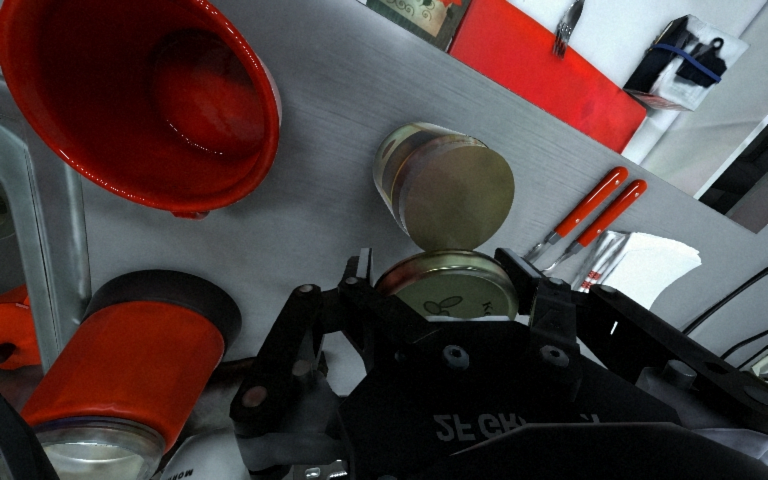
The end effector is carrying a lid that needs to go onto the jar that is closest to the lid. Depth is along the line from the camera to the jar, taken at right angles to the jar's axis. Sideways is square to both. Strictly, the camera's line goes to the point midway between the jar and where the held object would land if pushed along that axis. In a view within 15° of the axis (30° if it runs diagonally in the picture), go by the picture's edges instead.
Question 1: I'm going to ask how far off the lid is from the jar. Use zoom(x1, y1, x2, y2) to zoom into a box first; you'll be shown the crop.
zoom(200, 60, 570, 430)
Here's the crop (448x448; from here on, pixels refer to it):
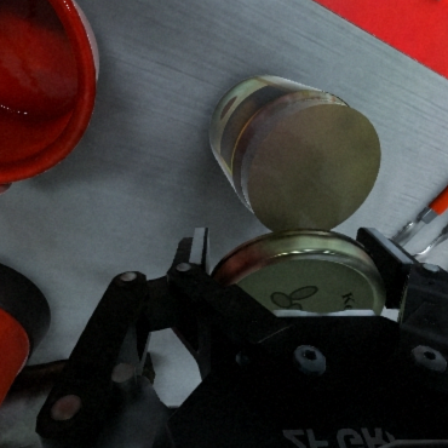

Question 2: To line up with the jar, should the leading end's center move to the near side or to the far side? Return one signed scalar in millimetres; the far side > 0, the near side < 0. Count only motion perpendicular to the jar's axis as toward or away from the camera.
-18.5

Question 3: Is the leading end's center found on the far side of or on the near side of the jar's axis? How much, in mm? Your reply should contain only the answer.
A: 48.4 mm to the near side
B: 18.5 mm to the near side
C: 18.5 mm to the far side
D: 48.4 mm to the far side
C

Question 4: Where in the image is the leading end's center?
[290, 293]

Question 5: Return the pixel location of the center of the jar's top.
[315, 177]

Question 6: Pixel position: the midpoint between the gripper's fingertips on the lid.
[279, 238]

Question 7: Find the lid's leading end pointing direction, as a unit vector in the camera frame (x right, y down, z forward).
[-0.02, -0.61, 0.79]

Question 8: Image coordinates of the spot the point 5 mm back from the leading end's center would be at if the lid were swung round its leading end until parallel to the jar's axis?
[295, 301]

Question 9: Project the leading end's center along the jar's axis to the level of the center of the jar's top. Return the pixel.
[267, 252]
